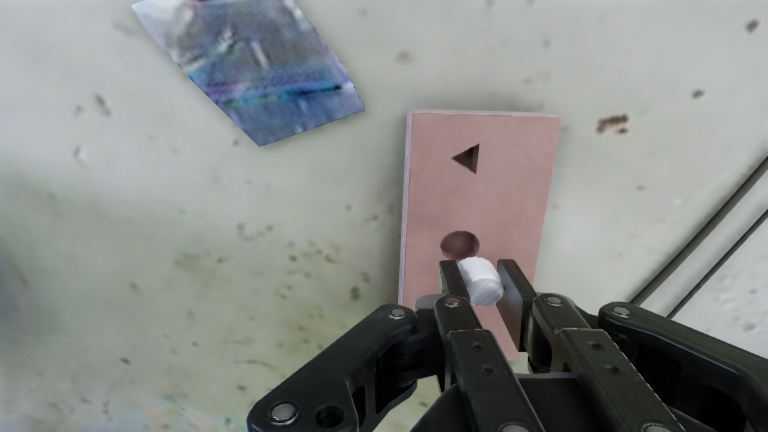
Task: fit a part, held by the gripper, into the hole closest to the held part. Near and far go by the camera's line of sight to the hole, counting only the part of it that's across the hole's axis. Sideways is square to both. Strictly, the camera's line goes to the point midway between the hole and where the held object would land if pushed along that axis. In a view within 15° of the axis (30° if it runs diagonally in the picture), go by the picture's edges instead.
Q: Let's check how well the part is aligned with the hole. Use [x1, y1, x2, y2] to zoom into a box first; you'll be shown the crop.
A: [420, 220, 520, 320]
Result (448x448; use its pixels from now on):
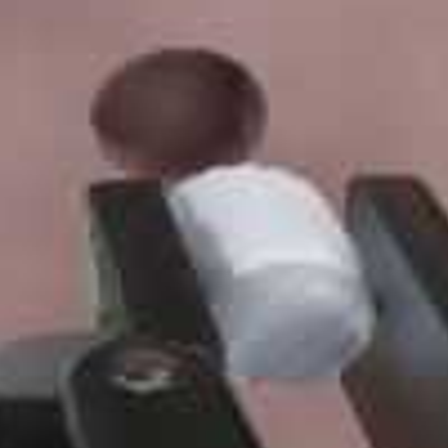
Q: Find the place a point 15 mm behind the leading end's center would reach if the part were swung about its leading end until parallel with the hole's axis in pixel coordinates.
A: (279, 318)
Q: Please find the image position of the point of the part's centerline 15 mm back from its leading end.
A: (283, 317)
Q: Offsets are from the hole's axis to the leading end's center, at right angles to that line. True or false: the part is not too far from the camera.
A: True
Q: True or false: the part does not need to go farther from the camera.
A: False
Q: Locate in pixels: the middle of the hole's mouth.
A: (178, 118)
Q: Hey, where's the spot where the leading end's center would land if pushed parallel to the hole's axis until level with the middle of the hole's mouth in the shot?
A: (169, 107)
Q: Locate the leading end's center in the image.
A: (238, 239)
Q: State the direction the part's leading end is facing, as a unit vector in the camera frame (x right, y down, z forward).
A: [-0.05, -0.33, 0.94]
